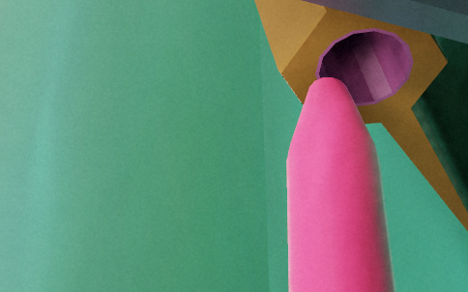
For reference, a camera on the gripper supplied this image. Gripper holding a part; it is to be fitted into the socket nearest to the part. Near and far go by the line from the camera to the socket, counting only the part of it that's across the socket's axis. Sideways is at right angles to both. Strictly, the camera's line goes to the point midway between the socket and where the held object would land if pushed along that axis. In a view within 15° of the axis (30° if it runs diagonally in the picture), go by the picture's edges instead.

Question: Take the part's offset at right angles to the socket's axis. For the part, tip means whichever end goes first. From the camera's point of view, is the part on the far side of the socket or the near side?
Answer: The near side
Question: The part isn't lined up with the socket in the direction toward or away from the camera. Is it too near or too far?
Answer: Too near
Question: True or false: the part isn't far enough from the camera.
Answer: True
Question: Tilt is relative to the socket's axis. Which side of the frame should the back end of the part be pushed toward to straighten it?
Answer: Right
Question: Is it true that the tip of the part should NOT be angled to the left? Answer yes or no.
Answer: no
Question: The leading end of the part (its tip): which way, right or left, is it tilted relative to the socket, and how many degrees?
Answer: Right, 9°
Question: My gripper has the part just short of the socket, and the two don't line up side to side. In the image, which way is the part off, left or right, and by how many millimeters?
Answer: Left, 4.3 mm
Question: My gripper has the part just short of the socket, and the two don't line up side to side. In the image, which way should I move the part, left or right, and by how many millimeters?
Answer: Right, 4.3 mm
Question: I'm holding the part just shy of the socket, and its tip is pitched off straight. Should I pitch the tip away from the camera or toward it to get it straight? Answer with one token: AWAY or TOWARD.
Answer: TOWARD
